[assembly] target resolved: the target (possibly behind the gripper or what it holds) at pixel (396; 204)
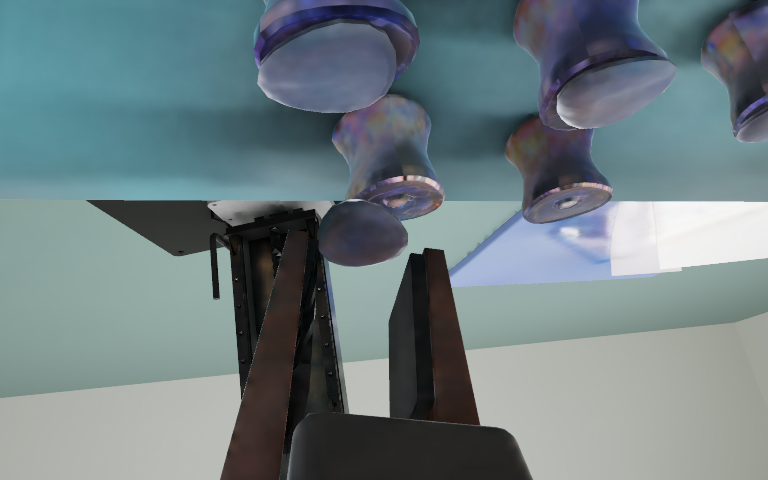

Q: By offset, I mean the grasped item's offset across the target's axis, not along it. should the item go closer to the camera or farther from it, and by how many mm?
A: farther from the camera, 1.3 mm
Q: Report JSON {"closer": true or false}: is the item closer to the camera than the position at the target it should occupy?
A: {"closer": true}
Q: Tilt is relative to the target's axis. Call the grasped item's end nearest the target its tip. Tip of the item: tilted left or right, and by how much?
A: Right by 6°
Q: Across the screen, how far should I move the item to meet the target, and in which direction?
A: 9.0 mm to the right
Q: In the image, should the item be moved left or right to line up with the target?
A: Right
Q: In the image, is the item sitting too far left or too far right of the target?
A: Left
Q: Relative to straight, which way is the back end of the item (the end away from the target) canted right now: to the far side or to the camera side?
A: Camera side
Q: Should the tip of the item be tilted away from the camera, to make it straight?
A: No
